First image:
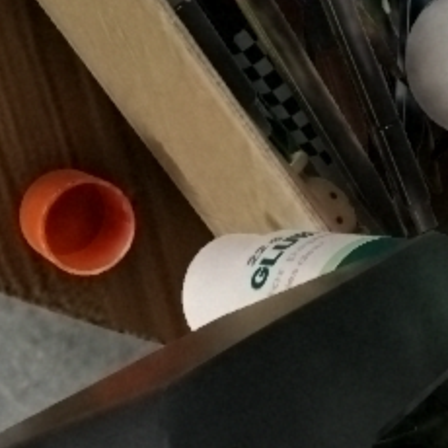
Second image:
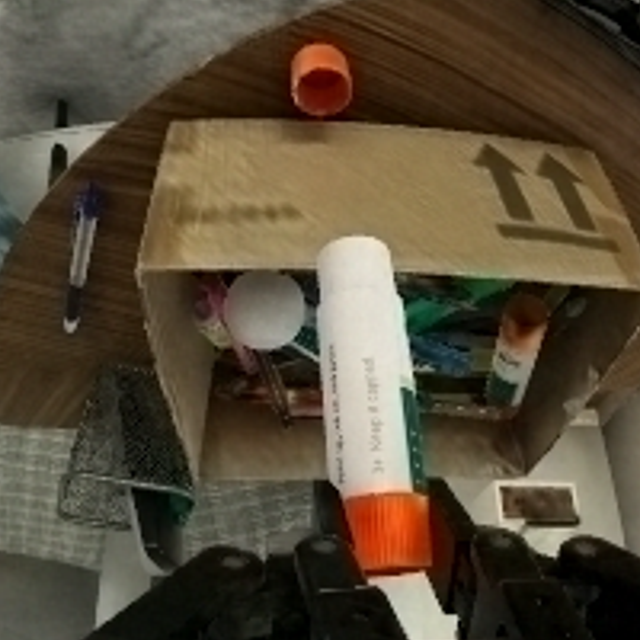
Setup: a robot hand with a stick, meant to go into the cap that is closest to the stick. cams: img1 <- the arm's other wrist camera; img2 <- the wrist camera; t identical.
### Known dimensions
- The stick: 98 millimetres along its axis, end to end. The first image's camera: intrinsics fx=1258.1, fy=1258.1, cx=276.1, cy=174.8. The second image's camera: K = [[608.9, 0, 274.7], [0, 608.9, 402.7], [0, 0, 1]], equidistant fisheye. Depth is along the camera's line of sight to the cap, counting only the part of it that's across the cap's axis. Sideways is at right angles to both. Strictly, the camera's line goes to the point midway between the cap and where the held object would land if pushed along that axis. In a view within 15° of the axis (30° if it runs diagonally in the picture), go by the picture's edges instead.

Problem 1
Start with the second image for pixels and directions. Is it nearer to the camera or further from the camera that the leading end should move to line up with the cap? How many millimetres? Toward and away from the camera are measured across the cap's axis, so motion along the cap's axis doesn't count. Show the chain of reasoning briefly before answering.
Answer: The second image: leading end at (353, 258), cap at (322, 91)
The first image: leading end at (236, 293), cap at (88, 227)
Let g be the gap along the axis, d the offset away from the second image's camera, and s the offset to the right in the second image
s ≈ 3.7 mm
In the second image it looks 53.9 mm out along the axis: 0.5 g + 0.86 d - 0.01 s = 53.9
In the first image it looks -2.5 mm across the axis (down is positive): -0.98 d - 0.18 s = -2.5
Solving: g = 104.7 mm, d = 1.9 mm
=> Nearer, 1.9 mm
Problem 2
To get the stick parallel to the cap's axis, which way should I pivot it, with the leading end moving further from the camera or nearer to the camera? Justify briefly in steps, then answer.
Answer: If it were straight, the stick would be seen about 46° from end-on
It's seen about 55° from end-on
Its back end leans 55 - 46 = 9° further from the camera, so its leading end points nearer to the camera
=> Further
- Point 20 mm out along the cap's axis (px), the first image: (111, 239)
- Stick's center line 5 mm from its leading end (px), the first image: (249, 295)
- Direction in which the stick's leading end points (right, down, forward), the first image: [-0.51, 0.00, 0.86]
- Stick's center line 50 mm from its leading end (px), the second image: (369, 401)
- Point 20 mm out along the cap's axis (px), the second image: (325, 115)
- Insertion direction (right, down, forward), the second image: [0.00, -0.86, 0.51]
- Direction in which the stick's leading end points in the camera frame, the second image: [-0.04, -0.92, 0.38]
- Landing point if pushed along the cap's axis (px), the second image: (331, 94)
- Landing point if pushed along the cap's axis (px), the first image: (83, 213)
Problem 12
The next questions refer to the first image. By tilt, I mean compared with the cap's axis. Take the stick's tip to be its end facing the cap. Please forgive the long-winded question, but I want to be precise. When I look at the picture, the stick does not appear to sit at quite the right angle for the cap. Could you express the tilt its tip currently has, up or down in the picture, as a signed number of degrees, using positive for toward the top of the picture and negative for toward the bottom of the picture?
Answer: -8°
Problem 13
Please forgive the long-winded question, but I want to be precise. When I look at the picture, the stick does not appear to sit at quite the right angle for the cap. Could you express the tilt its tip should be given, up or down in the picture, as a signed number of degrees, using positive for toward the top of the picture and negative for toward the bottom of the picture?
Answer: +8°
